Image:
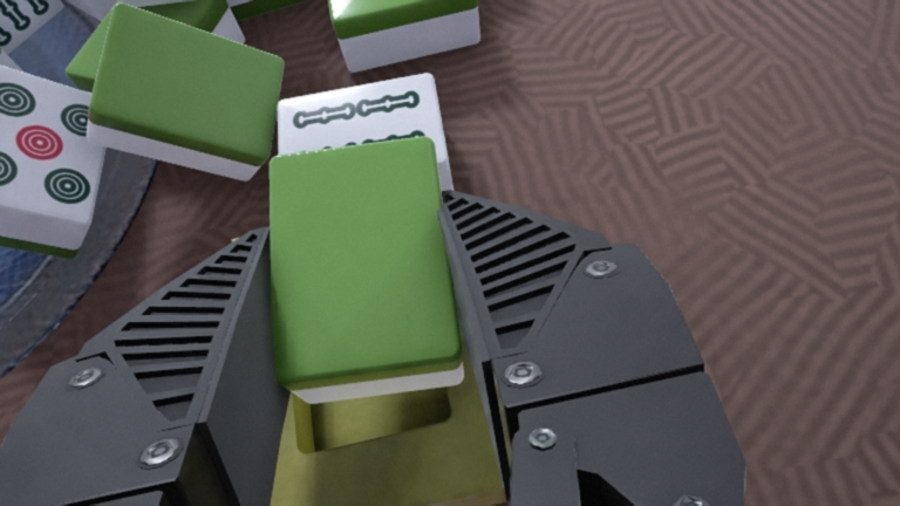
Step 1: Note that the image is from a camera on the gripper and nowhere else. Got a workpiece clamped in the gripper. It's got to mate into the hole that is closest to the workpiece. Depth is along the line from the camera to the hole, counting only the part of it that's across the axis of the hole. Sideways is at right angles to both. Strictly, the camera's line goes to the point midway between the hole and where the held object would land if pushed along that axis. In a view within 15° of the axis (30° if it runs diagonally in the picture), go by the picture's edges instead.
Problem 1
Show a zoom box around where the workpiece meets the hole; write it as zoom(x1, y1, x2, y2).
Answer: zoom(200, 106, 600, 506)
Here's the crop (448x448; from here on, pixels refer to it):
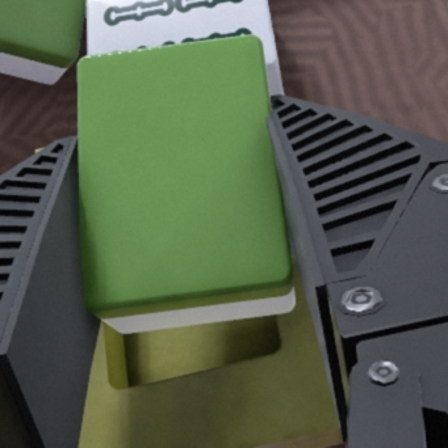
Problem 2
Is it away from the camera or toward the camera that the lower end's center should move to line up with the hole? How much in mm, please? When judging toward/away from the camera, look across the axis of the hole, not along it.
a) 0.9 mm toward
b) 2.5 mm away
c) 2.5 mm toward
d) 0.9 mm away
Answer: c
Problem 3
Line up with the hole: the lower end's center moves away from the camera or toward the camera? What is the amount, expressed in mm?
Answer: toward, 2.5 mm
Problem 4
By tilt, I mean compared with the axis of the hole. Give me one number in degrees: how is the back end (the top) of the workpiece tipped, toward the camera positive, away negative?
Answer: +5.6°
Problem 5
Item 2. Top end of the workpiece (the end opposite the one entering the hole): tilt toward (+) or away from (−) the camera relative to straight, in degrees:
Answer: 5.6°
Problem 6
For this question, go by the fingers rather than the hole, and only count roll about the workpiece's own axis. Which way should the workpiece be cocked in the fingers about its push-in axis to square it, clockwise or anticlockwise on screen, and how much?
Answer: anticlockwise, 4.8°
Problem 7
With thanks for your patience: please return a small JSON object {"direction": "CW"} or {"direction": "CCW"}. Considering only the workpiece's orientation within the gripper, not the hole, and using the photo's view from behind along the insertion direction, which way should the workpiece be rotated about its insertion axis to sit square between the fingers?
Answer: {"direction": "CCW"}
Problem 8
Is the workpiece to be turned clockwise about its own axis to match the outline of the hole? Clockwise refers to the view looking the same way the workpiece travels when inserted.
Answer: no
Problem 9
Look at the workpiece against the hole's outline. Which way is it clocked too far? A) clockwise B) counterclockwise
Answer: A
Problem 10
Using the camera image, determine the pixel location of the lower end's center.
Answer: (197, 207)
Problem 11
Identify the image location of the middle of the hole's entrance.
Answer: (179, 258)
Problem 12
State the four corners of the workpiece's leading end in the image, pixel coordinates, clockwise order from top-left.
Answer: (109, 113), (268, 92), (297, 313), (116, 336)
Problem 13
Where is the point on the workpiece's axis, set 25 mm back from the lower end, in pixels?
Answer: (176, 160)
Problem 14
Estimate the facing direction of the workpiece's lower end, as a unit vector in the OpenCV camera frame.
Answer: [0.04, 0.39, 0.92]
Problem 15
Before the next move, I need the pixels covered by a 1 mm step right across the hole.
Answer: 4.6
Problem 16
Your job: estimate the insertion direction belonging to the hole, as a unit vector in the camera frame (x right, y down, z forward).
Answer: [0.10, 0.46, 0.88]
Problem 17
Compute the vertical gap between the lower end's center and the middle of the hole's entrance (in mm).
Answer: 12.9 mm
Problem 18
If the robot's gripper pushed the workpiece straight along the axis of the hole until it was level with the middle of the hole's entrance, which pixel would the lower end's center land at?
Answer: (208, 230)
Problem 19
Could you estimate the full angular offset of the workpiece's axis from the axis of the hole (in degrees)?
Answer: 5.6°
